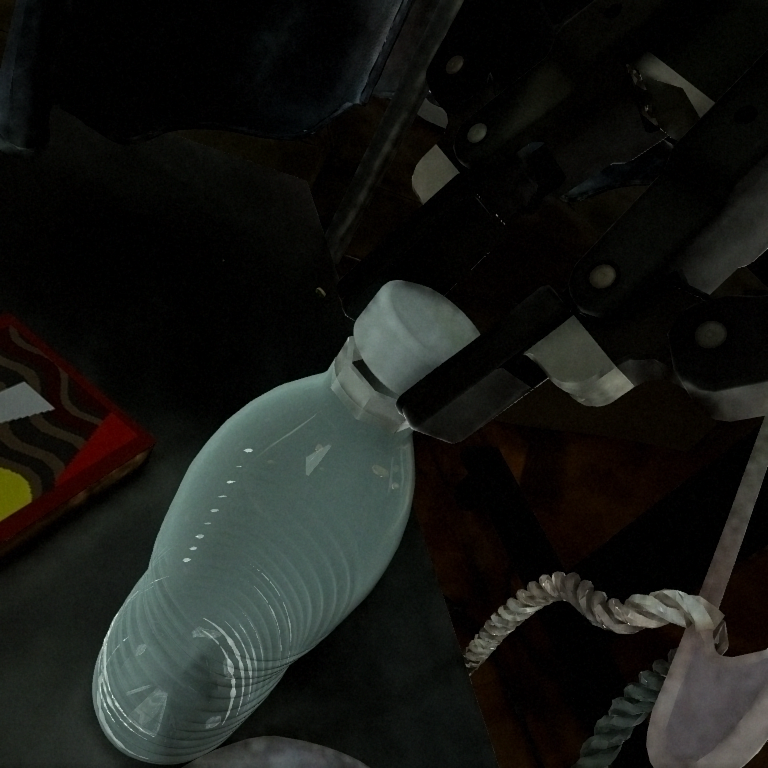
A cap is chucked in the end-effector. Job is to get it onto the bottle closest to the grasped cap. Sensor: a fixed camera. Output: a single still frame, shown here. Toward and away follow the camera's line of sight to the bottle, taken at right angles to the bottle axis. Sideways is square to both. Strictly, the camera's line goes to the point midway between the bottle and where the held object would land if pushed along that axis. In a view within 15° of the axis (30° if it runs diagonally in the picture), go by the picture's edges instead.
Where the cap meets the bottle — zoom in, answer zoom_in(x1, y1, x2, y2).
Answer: zoom_in(320, 250, 530, 460)
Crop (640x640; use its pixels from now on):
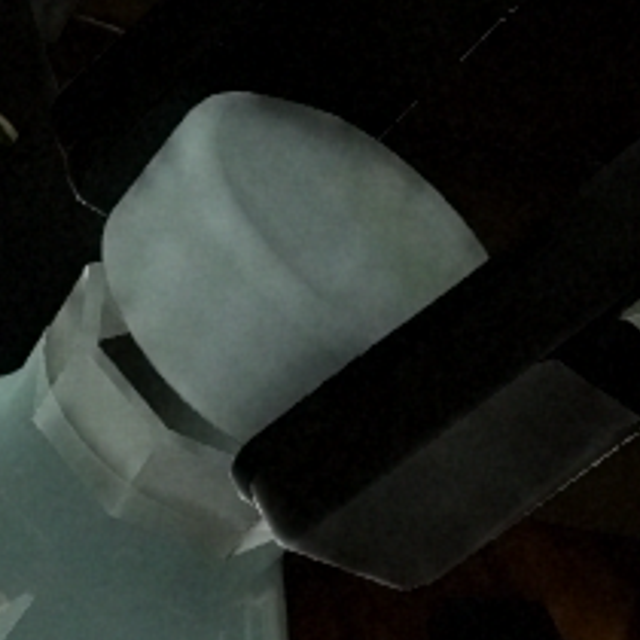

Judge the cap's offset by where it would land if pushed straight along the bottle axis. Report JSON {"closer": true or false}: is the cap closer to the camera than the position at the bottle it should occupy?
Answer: {"closer": false}

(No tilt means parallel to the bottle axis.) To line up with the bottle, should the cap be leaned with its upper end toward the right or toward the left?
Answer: Its upper end should be leaned toward the left.

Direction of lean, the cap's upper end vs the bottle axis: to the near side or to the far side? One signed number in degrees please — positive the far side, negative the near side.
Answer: 3

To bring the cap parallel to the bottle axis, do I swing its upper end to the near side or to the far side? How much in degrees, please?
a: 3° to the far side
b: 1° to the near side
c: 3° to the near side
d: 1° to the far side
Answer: c
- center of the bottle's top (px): (222, 359)
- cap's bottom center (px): (268, 335)
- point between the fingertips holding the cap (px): (221, 352)
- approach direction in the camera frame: [-0.46, 0.67, 0.58]
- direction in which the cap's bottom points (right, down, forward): [-0.56, 0.63, 0.54]
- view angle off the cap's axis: 61°
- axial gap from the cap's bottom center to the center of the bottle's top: 3.4 mm
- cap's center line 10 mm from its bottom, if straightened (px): (336, 238)
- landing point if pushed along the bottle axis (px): (246, 367)
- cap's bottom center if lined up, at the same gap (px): (244, 327)
